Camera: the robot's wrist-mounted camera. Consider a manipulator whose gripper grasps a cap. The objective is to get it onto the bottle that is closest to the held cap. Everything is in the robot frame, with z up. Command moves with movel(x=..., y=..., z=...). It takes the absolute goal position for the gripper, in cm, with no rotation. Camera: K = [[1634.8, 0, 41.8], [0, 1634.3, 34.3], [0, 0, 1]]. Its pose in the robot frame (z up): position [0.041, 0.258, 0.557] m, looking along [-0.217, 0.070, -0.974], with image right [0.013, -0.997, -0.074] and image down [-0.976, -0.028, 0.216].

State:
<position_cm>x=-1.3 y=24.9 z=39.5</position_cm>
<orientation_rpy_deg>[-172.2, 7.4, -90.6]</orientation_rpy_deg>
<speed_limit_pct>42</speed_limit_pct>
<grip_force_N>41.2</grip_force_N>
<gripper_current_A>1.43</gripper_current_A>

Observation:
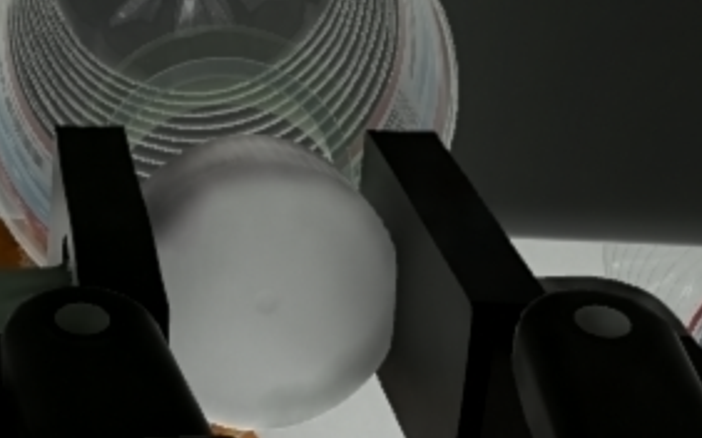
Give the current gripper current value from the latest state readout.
1.43 A
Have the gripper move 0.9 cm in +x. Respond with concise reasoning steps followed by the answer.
Now at x=-1.3 y=24.9 z=39.5
Move by x=0.9 y=0.0 z=0.0
x: -1.3 + 0.9 = -0.4
y: 24.9 + 0.0 = 24.9
z: 39.5 + 0.0 = 39.5
Answer: movel(x=-0.4, y=24.9, z=39.5)
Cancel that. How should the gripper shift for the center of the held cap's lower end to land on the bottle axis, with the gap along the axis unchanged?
movel(x=-0.9, y=25.1, z=39.5)
